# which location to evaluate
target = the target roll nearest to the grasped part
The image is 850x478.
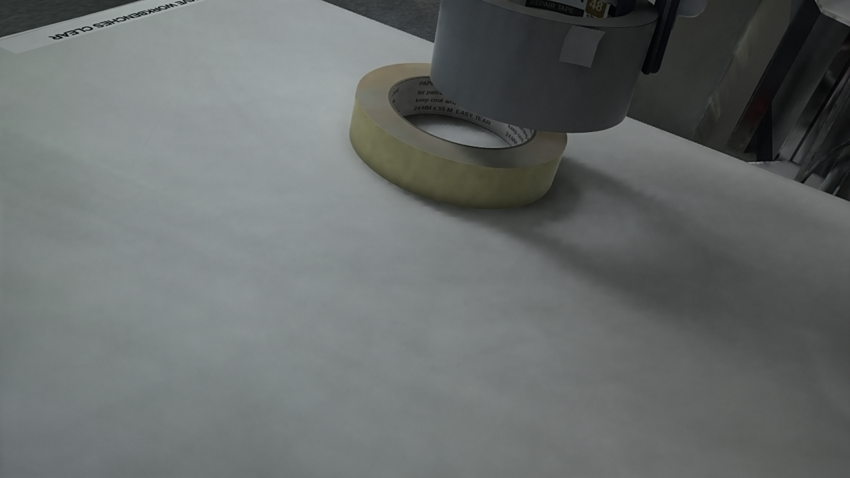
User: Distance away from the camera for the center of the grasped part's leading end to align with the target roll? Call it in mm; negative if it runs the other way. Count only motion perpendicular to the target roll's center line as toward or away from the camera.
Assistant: 3.8
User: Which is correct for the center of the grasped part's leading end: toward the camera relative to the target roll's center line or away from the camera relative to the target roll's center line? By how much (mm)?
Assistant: 3.8 mm toward
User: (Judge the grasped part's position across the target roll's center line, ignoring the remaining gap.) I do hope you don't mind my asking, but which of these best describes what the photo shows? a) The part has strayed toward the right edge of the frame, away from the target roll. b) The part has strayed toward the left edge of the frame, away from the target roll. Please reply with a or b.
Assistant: a
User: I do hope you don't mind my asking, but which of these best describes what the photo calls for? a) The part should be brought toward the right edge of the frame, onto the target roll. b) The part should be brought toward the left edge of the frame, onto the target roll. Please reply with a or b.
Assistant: b
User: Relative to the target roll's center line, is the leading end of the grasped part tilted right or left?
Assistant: right
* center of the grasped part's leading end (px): (528, 87)
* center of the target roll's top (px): (463, 109)
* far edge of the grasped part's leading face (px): (534, 56)
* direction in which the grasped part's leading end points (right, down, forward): [-0.14, 0.82, 0.55]
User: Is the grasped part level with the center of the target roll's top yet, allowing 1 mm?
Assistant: no
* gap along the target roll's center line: 23.3 mm
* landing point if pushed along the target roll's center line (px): (515, 128)
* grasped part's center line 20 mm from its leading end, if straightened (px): (540, 50)
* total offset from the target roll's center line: 29.4 mm
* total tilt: 4 degrees
